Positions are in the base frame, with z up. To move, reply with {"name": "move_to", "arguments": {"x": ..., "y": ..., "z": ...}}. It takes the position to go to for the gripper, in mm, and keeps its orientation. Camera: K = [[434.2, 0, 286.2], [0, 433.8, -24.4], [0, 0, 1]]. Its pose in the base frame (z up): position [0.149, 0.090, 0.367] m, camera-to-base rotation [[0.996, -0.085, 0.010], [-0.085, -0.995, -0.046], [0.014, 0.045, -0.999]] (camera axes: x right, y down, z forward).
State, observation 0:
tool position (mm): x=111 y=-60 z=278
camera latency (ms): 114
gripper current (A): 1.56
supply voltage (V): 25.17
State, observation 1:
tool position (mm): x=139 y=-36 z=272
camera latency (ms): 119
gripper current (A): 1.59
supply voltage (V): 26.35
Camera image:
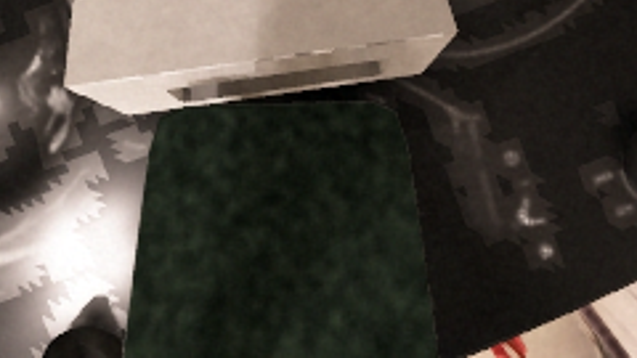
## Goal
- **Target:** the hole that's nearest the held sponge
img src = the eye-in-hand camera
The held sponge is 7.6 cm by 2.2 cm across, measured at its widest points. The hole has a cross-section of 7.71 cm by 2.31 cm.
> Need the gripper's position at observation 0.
x=111 y=-60 z=278
